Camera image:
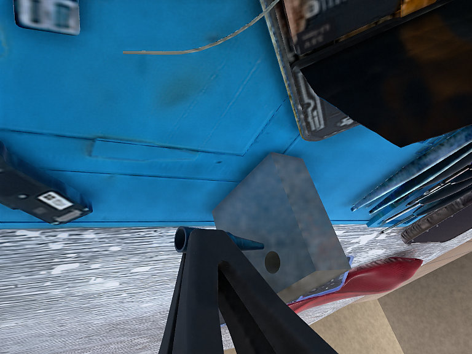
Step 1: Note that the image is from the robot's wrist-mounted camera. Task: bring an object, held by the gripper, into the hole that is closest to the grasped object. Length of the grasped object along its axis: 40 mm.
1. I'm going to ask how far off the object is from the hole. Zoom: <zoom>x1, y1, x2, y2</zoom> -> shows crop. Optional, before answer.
<zoom>210, 190, 310, 290</zoom>
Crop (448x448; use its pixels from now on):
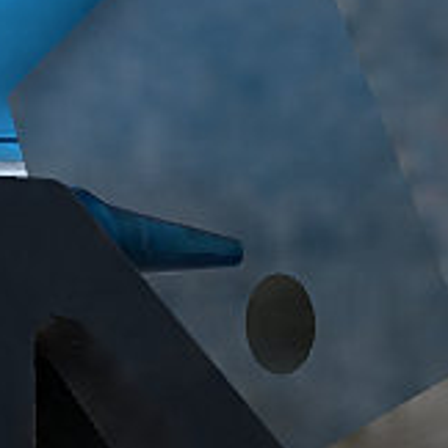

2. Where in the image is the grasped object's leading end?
[237, 253]

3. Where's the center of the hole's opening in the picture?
[279, 324]

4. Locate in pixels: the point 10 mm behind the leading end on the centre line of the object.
[154, 245]

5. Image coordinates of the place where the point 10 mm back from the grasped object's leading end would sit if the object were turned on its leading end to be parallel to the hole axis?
[156, 253]

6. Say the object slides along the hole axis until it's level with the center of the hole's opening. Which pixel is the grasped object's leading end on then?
[248, 253]

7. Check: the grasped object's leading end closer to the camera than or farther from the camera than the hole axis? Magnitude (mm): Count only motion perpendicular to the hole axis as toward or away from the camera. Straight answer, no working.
4.1 mm farther

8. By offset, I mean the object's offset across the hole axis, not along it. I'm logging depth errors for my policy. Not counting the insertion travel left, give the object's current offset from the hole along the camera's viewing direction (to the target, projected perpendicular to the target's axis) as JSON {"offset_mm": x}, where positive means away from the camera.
{"offset_mm": 4.1}

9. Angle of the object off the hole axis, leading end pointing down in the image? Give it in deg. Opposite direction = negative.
4

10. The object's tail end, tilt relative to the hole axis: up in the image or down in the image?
Up

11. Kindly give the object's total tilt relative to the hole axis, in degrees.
4
